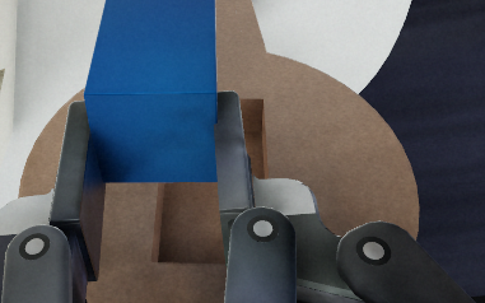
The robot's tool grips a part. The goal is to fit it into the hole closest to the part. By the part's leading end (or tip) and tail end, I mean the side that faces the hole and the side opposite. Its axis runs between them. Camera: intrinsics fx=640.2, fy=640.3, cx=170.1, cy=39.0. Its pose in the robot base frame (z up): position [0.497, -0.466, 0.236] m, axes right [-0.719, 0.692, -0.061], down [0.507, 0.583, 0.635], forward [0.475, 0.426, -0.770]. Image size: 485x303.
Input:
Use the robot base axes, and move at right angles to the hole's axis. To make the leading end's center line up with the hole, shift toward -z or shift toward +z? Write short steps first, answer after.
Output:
Move to the right ≈ 13.0 mm, along [-0.76, 0.65, -0.08]
Move further from the camera ≈ -2.2 mm, along [0.06, -0.05, -1.00]
z: 13.0 × -0.08 + -2.2 × -1.0 = 1.2 mm
=> +z

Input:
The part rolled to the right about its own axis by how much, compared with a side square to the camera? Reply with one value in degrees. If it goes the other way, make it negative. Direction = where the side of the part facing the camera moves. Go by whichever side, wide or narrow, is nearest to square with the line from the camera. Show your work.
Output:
Across its leading end, its midline runs from (113, 102) to (217, 101)
Square to the camera, that would run from (113, 106) to (217, 97)
So it's rolled about 6° to the left
=> -6

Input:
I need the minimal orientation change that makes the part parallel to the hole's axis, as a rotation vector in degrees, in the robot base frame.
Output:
[-2, 2, 0]

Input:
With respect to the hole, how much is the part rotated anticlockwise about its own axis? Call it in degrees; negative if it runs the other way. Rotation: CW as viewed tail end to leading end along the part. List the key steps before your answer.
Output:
Across its leading end, its midline runs from (113, 102) to (217, 101)
Matched to the hole, that would run from (113, 102) to (217, 102)
So it's rolled about 1° anticlockwise
=> 1

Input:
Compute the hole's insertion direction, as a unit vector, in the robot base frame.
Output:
[0.65, 0.76, 0.00]

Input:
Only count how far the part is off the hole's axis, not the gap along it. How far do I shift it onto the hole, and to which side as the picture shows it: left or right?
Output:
13.0 mm to the right

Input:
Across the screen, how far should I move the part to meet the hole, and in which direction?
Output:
13.0 mm to the right

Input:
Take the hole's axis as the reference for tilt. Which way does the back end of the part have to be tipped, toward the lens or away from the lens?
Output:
Toward the lens

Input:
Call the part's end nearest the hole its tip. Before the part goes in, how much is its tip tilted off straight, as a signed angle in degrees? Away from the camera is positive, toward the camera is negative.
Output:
-3°

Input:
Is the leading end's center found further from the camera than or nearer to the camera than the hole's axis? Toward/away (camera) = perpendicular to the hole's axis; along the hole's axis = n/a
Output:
further
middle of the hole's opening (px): (213, 171)
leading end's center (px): (165, 102)
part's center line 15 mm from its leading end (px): (161, 60)
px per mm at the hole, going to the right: 3.3
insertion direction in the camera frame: [0.06, 0.77, 0.63]
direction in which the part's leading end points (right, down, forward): [0.06, 0.80, 0.59]
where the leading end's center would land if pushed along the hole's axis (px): (170, 167)
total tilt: 3 deg
